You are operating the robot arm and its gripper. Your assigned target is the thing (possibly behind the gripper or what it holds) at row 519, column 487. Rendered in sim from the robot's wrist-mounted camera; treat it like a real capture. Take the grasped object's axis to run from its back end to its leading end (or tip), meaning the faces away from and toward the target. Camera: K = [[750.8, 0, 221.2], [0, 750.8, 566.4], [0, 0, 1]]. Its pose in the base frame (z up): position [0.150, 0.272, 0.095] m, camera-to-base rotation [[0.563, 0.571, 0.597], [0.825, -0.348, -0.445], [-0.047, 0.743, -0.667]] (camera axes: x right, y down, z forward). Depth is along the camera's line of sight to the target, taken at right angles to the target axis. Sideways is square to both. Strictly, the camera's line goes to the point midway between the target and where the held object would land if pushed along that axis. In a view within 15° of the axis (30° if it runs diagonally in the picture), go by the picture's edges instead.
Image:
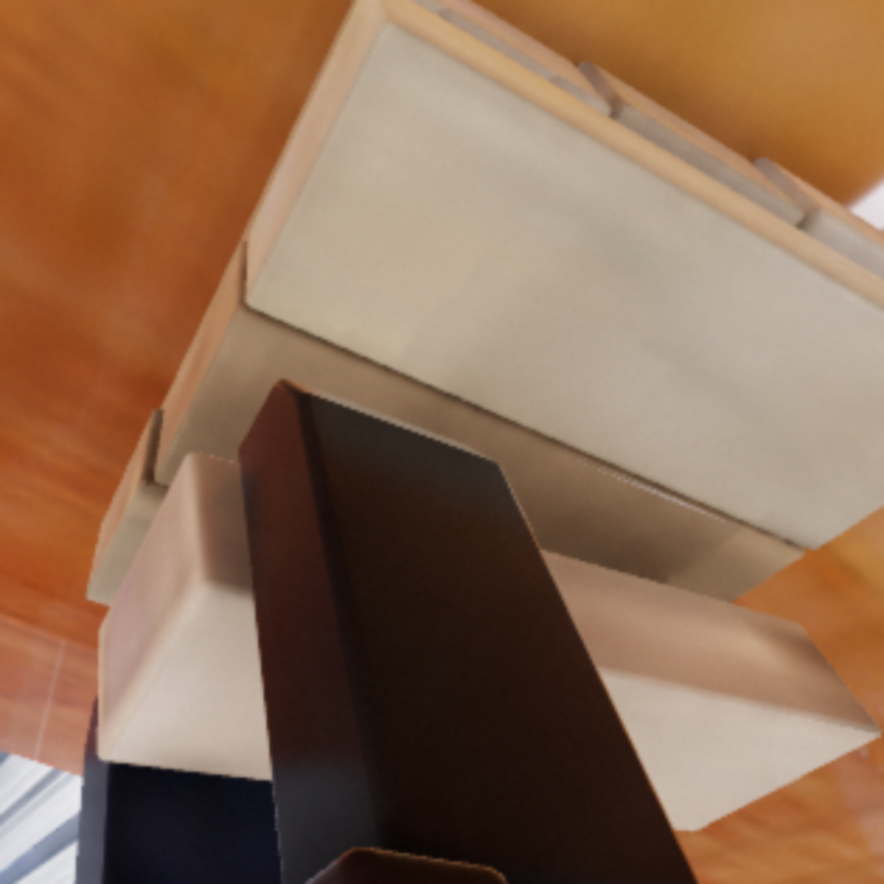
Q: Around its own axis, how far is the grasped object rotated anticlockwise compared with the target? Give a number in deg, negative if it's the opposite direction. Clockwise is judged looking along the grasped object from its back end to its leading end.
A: 0
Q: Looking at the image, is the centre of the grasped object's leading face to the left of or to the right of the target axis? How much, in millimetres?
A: 4 mm left
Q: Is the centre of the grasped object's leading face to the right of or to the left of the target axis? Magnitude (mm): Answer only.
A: 4 mm left
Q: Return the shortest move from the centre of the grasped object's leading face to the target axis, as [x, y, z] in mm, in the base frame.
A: [0.6, 4.1, 0.0]
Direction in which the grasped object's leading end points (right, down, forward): [-0.10, -0.73, 0.67]
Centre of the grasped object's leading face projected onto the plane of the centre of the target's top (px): [451, 529]
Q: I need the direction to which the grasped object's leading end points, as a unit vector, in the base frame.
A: [-0.07, -0.12, -0.99]
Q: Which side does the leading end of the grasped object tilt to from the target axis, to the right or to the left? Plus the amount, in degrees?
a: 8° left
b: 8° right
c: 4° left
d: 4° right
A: a
